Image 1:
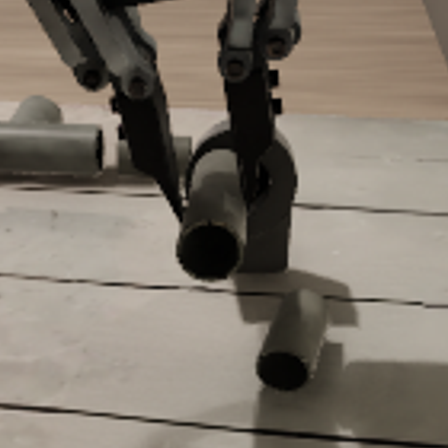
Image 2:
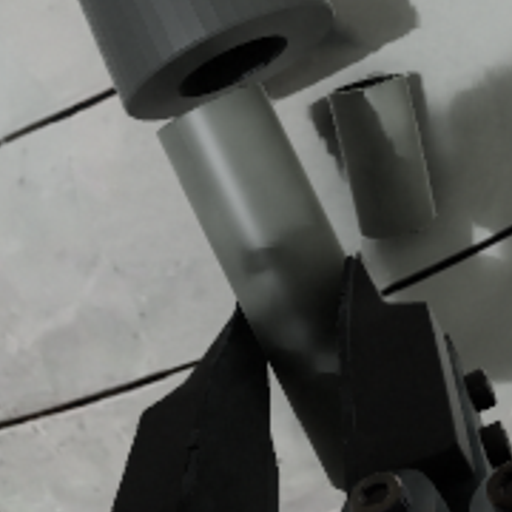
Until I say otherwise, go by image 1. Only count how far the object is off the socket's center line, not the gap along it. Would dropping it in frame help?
Yes
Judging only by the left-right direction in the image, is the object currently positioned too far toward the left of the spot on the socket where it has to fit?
Yes
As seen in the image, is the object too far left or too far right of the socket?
Too far left
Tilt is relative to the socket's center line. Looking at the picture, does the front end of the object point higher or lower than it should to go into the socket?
higher
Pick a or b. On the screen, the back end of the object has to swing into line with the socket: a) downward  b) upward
b
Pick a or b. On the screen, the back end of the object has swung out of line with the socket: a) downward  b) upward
a
